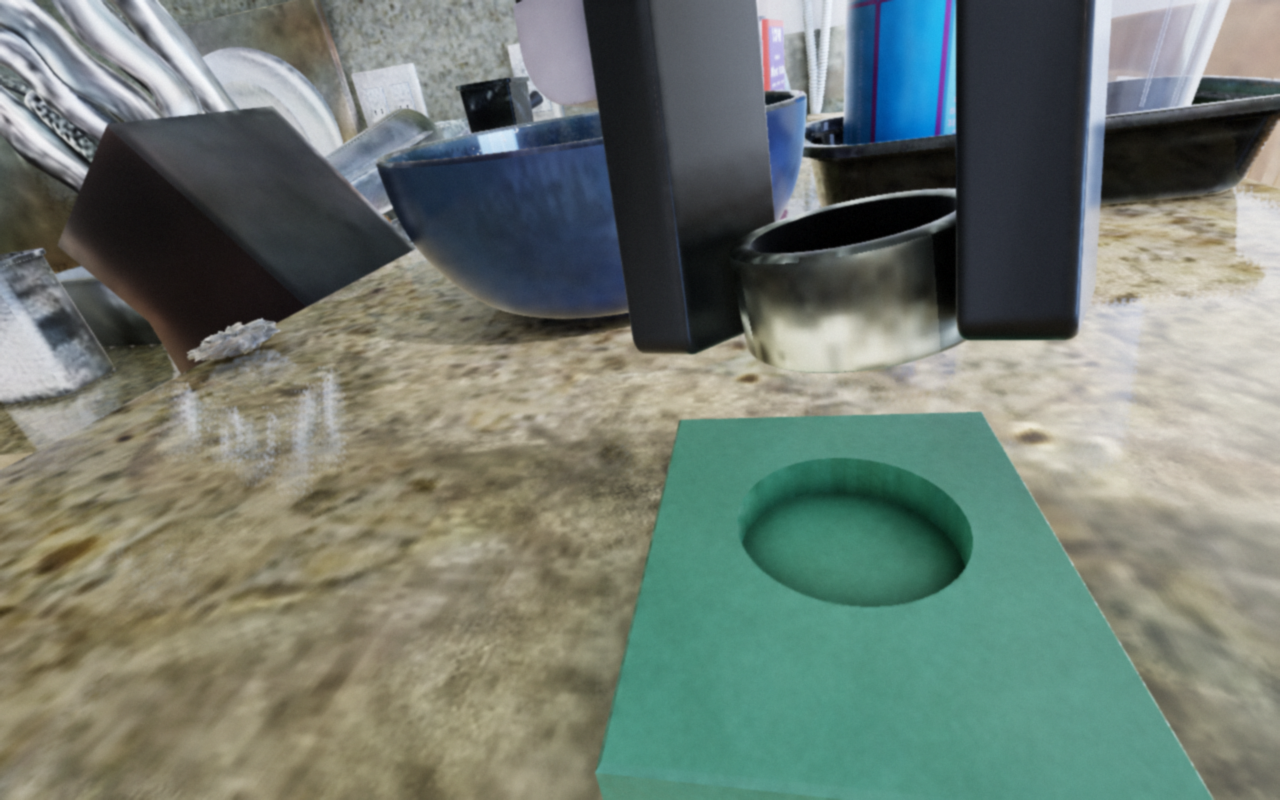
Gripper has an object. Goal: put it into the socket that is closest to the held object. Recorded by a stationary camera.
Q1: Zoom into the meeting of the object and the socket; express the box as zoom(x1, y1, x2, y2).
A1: zoom(460, 10, 1250, 800)
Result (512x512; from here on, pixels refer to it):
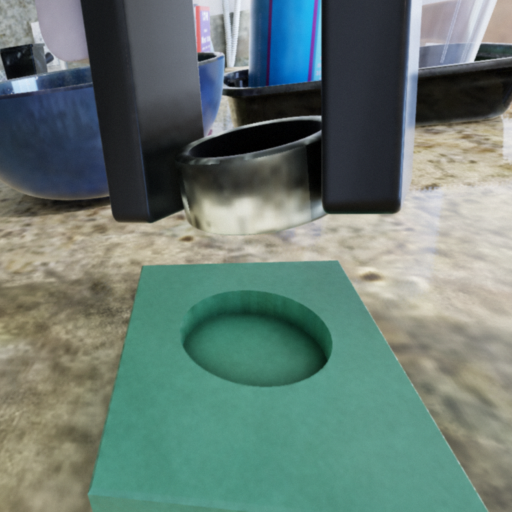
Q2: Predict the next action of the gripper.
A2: Swing the object's rear end 8° right and 2° toward the camera, pivoting on its lower end. Move the object 4.9 mm away from the camera. Then push it straight in.
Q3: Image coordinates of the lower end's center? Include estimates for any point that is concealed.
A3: x=260, y=204
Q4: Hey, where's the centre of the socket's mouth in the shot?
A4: x=251, y=331
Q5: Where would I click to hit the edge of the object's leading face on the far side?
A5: x=260, y=182
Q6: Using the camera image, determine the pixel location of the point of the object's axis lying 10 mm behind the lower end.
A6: x=252, y=143
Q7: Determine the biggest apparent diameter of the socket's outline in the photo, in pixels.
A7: 153 px
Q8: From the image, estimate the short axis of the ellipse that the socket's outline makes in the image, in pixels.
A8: 95 px
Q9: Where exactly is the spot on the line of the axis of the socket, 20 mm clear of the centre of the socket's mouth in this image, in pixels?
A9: x=254, y=247
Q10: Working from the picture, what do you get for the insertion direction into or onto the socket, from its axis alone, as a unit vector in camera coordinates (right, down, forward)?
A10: [0.14, 0.87, 0.47]
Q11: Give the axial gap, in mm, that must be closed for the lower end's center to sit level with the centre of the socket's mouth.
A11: 30.5 mm
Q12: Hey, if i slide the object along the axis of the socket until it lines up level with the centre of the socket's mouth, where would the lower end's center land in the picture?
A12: x=254, y=347
